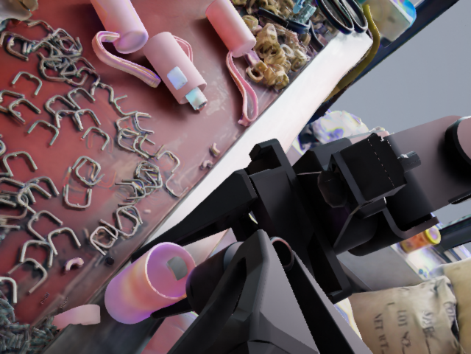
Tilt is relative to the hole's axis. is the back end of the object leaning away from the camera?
yes
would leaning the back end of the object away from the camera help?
no
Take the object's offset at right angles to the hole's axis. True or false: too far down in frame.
True
